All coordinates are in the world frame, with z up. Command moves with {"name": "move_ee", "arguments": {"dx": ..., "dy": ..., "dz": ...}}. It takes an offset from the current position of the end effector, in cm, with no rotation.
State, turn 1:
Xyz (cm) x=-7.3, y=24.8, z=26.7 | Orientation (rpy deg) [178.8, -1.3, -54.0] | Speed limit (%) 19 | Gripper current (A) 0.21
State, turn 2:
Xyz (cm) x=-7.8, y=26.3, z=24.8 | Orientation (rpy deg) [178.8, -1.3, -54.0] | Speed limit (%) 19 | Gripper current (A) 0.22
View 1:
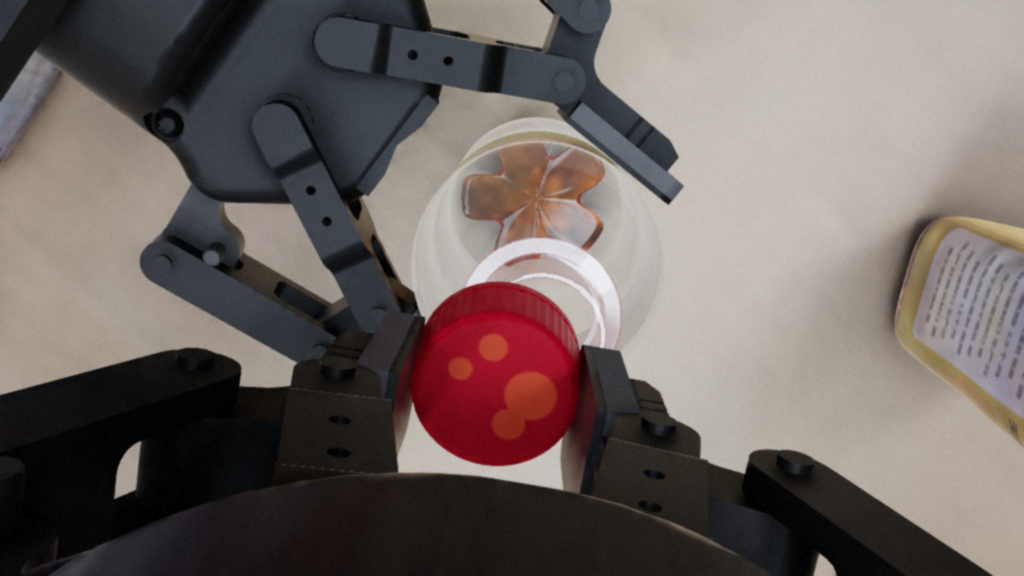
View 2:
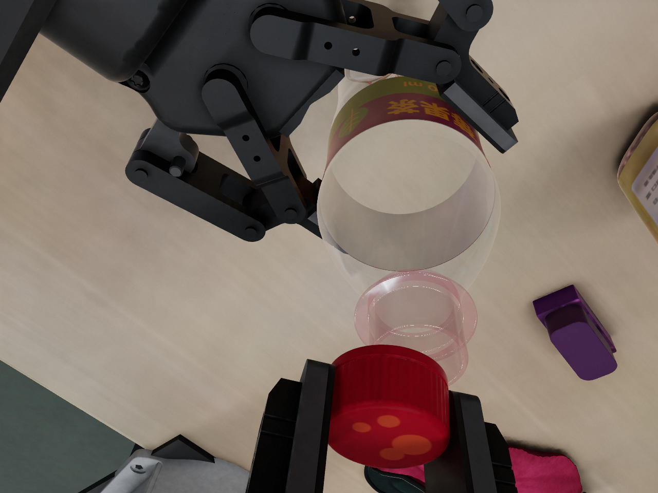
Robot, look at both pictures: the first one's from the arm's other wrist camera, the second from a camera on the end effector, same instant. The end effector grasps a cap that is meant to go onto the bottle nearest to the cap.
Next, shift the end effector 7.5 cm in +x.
{"name": "move_ee", "arguments": {"dx": 7.5, "dy": 0.0, "dz": 0.0}}

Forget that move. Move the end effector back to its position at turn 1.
{"name": "move_ee", "arguments": {"dx": 0.5, "dy": -1.5, "dz": 1.9}}
